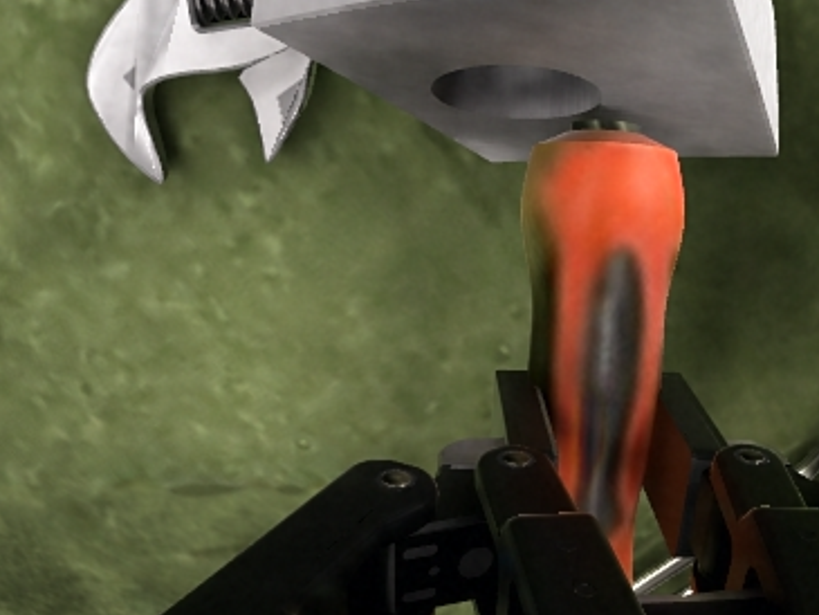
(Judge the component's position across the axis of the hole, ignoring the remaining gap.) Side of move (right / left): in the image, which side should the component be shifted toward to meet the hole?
Left

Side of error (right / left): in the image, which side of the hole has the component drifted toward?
Right

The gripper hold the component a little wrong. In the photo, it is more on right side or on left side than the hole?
Right side

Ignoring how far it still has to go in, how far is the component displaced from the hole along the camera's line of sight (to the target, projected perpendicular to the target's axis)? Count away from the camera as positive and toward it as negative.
+3.6 mm

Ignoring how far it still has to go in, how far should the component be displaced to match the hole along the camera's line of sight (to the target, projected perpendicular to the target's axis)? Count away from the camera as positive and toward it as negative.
-3.6 mm

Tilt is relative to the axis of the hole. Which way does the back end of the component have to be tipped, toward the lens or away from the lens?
Toward the lens

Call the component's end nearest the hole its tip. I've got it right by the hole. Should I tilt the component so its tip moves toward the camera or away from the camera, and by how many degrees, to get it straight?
Tip away from the camera, 8°
